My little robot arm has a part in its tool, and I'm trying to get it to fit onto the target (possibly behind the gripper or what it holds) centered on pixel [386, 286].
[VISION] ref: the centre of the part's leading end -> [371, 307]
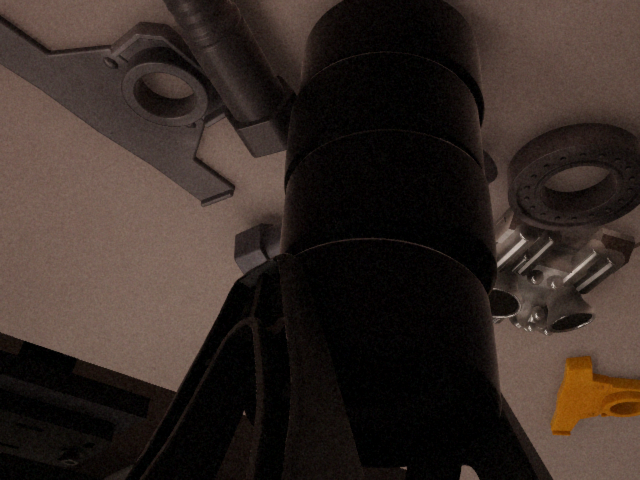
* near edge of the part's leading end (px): [371, 232]
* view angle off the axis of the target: 58°
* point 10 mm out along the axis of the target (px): [386, 329]
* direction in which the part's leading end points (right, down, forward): [0.06, -0.76, 0.64]
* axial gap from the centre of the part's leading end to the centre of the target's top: 7.4 mm
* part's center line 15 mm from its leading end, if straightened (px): [371, 378]
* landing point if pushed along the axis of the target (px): [372, 275]

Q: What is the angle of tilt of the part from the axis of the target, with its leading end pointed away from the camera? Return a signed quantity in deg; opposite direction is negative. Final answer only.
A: 5

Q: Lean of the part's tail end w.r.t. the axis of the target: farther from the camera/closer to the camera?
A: closer

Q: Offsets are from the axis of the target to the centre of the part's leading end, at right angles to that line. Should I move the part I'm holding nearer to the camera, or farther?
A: I should move it farther.
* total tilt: 5°
